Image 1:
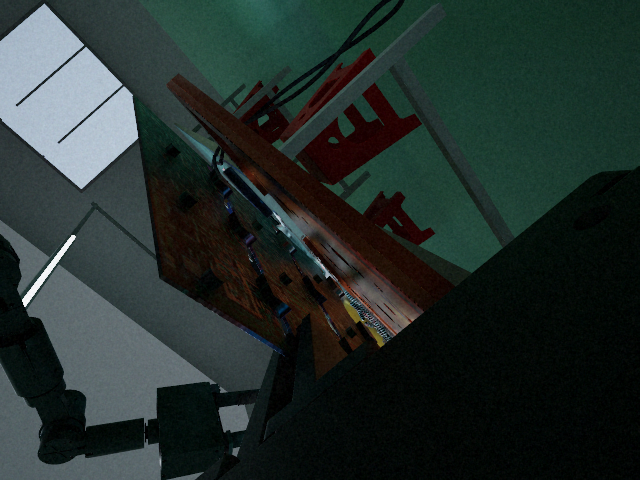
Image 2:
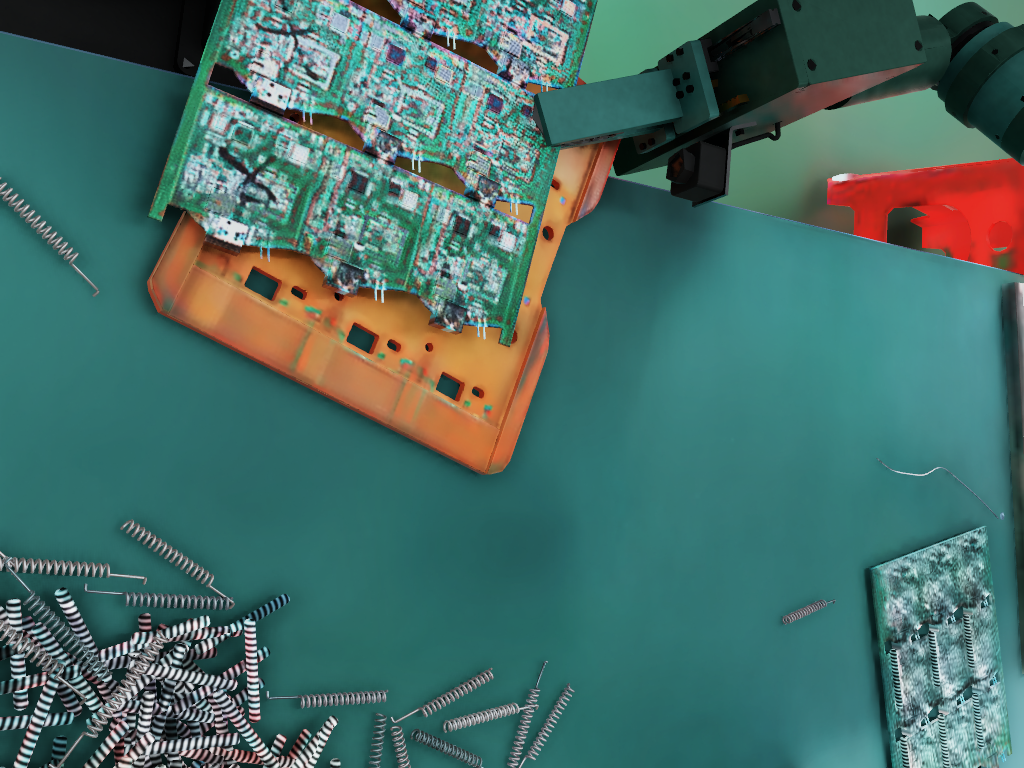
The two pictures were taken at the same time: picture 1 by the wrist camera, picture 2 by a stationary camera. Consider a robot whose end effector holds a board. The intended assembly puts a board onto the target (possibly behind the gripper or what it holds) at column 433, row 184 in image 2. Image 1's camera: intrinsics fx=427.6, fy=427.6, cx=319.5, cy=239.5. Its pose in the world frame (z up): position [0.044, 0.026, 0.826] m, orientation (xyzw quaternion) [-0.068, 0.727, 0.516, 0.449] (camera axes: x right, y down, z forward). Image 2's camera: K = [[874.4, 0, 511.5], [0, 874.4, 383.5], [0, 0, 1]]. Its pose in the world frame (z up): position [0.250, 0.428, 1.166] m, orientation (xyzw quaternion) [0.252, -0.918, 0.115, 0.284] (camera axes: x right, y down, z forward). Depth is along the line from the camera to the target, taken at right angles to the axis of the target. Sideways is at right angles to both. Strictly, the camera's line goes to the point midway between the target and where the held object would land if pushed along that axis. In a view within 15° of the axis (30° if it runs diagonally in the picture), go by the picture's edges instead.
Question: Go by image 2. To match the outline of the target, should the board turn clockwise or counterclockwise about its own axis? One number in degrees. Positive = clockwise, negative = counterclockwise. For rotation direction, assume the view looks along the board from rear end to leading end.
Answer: 8
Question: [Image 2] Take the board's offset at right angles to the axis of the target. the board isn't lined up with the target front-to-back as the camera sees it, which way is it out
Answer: forward, toward the camera
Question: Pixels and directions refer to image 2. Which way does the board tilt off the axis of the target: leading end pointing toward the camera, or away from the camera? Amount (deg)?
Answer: 8 degrees away
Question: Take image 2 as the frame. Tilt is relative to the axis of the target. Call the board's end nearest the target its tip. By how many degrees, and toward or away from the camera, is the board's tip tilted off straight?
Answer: 8 degrees, away from the camera.
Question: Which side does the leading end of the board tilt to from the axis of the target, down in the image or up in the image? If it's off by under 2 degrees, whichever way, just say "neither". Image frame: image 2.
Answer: down
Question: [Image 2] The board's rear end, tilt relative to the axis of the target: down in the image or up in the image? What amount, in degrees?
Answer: 4 degrees up
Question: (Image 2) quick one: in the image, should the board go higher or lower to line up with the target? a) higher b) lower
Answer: b
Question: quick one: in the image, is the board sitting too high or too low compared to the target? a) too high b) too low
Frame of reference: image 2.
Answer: a
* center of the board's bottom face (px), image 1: (304, 280)
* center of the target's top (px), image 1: (372, 296)
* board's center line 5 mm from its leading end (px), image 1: (297, 287)
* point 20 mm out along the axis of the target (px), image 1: (342, 325)
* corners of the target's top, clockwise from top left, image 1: (188, 100), (471, 342), (529, 464), (347, 284)
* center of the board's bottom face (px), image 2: (407, 121)
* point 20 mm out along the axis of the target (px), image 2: (455, 172)
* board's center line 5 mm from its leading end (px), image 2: (411, 117)
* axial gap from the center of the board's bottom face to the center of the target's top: 19 mm
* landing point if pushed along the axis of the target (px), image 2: (387, 134)
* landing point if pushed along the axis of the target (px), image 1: (330, 255)
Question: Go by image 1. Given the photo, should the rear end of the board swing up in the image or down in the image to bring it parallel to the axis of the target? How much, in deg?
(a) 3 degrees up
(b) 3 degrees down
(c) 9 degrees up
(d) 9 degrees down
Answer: b
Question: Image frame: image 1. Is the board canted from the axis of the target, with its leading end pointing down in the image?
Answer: yes
